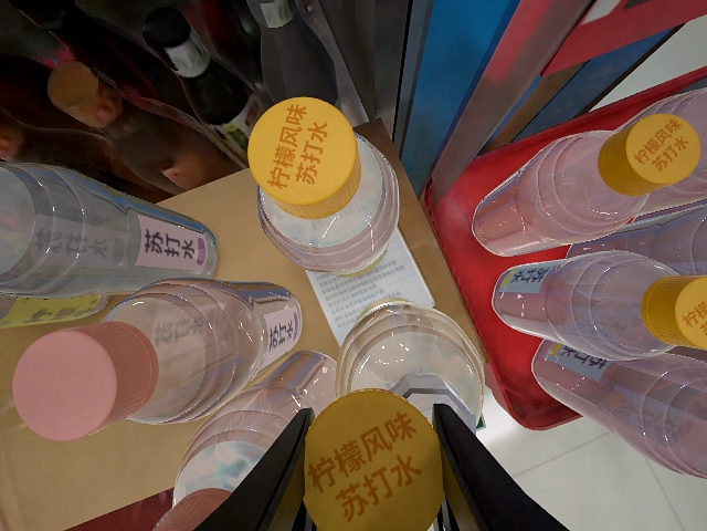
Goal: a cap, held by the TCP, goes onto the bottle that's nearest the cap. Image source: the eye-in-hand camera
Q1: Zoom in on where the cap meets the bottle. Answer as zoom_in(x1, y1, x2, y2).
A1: zoom_in(210, 221, 520, 531)
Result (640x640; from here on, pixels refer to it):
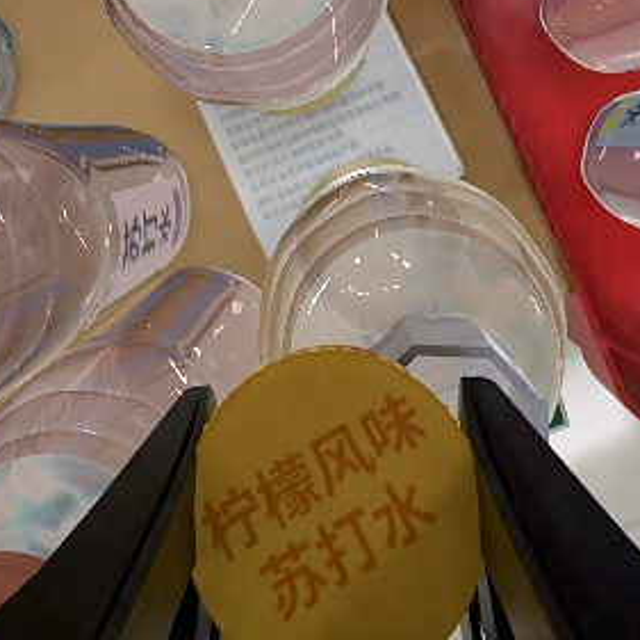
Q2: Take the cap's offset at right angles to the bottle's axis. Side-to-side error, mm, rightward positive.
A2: -14.9 mm
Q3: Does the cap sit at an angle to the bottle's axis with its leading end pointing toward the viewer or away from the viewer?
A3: away
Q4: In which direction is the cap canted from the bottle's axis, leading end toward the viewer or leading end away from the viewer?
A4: away
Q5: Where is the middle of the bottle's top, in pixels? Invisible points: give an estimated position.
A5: (451, 443)
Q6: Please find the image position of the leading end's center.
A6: (335, 482)
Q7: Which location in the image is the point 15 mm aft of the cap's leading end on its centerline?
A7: (333, 504)
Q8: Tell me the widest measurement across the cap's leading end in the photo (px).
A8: 293 px
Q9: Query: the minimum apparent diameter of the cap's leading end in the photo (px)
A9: 261 px
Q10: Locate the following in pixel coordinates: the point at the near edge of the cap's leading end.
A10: (313, 345)
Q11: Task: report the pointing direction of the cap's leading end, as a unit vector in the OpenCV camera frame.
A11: [0.06, 0.33, 0.94]
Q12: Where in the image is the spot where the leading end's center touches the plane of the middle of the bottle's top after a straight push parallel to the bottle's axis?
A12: (335, 463)
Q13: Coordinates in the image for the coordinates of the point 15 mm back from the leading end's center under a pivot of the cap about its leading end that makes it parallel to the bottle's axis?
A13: (334, 549)
